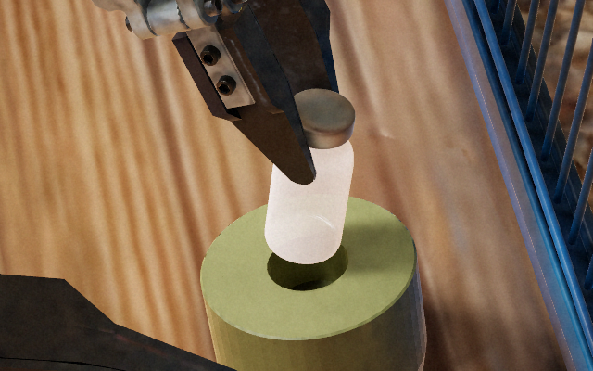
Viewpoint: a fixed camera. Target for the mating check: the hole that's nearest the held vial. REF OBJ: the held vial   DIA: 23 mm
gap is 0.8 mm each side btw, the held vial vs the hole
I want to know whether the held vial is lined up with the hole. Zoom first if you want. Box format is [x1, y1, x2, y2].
[160, 90, 420, 350]
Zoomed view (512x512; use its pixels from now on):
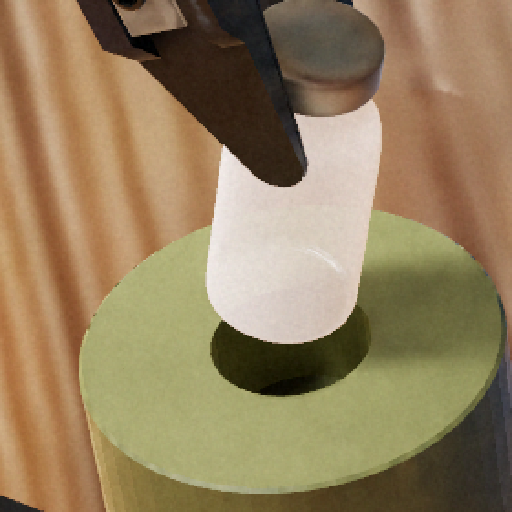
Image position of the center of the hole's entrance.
[291, 341]
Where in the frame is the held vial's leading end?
[280, 295]
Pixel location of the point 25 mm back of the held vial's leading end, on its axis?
[298, 175]
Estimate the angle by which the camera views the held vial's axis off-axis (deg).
45.9
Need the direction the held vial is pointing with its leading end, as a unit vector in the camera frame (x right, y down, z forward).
[-0.10, 0.73, 0.68]
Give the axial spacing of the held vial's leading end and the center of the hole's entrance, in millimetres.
5.6
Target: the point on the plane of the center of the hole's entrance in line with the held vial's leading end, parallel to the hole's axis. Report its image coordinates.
[284, 322]
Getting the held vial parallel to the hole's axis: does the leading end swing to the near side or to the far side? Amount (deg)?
5.1° to the near side
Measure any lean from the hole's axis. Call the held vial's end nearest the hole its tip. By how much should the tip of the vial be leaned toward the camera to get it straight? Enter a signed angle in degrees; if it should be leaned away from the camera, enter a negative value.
5.1°
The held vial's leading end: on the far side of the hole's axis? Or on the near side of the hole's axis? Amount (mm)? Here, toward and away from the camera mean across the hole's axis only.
4.5 mm to the far side
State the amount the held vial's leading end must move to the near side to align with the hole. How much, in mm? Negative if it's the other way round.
4.5
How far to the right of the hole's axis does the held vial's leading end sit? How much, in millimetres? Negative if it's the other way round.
-0.5
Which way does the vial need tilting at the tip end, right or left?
Right
